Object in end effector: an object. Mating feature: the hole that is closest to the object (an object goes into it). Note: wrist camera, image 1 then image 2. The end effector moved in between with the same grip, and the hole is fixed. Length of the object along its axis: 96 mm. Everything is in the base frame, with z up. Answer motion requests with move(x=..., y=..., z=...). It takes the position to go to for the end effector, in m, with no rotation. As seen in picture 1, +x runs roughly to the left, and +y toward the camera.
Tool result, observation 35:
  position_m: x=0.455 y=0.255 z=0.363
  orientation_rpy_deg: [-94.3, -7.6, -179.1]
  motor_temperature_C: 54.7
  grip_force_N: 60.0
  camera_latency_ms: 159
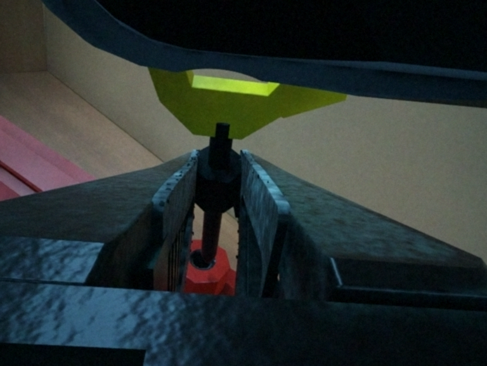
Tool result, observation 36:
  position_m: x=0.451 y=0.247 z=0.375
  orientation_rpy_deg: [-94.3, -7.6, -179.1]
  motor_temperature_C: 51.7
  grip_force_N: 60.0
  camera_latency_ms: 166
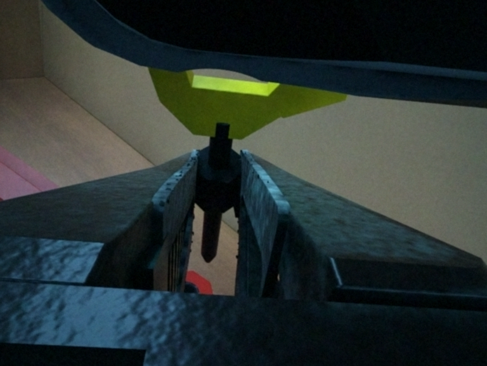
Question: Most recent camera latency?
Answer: 166 ms
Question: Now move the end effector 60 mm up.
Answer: move(x=0.451, y=0.247, z=0.435)
